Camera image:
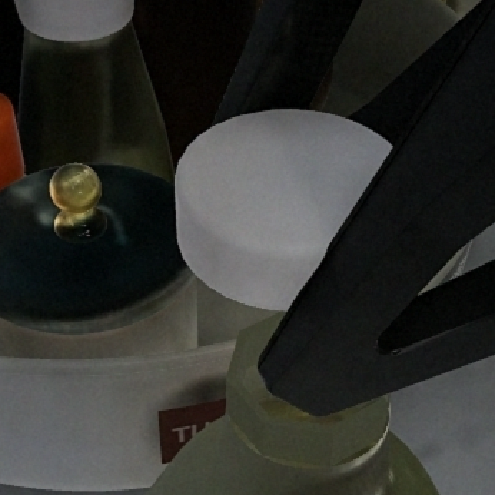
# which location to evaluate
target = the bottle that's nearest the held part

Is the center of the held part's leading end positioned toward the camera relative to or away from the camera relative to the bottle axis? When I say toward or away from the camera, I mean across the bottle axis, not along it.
away
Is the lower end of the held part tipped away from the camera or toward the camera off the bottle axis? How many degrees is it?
0.1° away
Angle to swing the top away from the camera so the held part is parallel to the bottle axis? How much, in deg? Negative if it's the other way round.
+0.1
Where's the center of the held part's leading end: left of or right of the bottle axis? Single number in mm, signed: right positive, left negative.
-5
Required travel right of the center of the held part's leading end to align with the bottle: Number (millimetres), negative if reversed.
+5
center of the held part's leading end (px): (289, 238)
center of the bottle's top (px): (311, 366)
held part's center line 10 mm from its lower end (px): (292, 180)
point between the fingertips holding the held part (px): (242, 308)
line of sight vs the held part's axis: 49.3°
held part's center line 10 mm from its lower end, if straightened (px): (292, 180)
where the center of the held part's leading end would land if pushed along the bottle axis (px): (283, 333)
